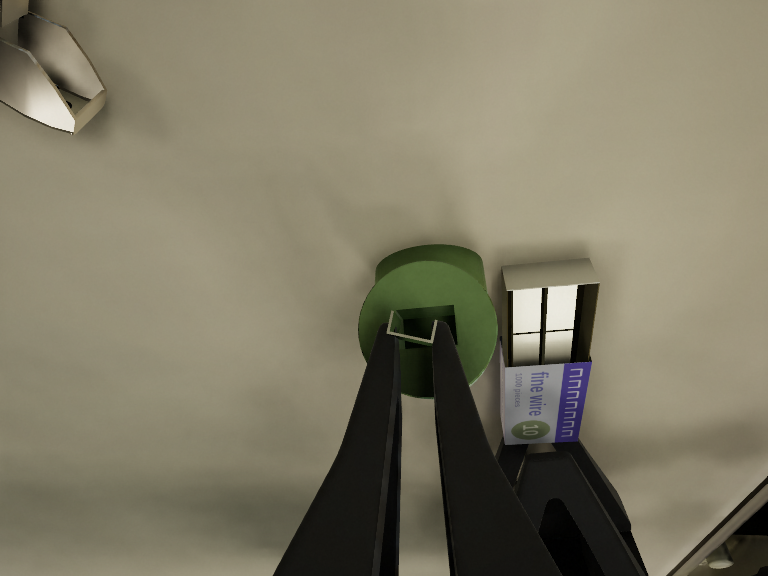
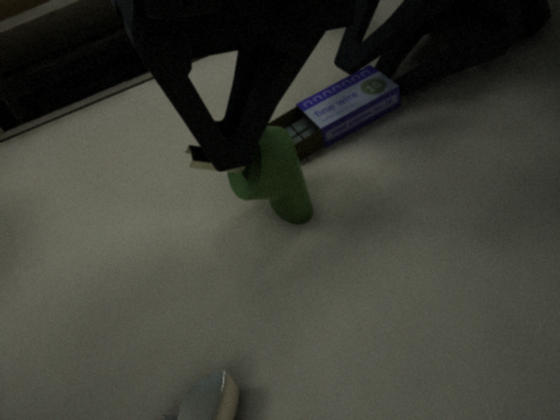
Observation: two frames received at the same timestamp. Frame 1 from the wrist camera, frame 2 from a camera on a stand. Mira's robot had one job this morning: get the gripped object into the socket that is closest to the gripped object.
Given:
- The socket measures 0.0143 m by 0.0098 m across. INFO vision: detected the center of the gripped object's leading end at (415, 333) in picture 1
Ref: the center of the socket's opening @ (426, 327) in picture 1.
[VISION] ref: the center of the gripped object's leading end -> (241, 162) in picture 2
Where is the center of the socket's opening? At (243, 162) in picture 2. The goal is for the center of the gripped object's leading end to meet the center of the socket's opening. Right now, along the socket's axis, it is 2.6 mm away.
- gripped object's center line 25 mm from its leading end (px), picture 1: (411, 326)
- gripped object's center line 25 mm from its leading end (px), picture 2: (189, 156)
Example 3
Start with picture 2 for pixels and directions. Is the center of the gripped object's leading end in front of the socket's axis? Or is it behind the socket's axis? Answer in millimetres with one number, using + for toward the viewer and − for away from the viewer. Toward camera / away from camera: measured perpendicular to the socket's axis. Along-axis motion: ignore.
+3
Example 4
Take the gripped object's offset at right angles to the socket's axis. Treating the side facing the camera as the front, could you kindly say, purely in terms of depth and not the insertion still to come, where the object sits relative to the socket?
In front of it
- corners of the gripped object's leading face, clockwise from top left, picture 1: (399, 320), (436, 328), (432, 346), (395, 338)
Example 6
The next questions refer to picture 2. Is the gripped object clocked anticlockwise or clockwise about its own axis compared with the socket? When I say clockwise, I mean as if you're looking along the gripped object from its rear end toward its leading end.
clockwise
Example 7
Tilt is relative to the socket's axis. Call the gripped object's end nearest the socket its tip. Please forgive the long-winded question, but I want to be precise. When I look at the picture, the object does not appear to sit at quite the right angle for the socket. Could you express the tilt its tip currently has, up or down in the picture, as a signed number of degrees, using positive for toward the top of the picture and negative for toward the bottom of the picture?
-6.1°
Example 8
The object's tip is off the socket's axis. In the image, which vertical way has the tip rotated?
Down
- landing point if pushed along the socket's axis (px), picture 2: (246, 162)
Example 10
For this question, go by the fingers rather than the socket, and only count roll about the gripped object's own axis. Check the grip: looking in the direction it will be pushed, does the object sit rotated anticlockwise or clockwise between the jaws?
It sits rotated clockwise between the jaws.
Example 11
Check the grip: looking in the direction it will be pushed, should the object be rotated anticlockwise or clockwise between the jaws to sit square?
It should be rotated anticlockwise between the jaws.
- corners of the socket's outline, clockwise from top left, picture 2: (239, 145), (252, 161), (247, 180), (234, 163)
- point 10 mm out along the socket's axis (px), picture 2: (223, 162)
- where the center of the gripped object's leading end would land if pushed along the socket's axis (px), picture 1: (416, 334)
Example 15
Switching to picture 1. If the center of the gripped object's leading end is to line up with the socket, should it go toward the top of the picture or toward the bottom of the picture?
up
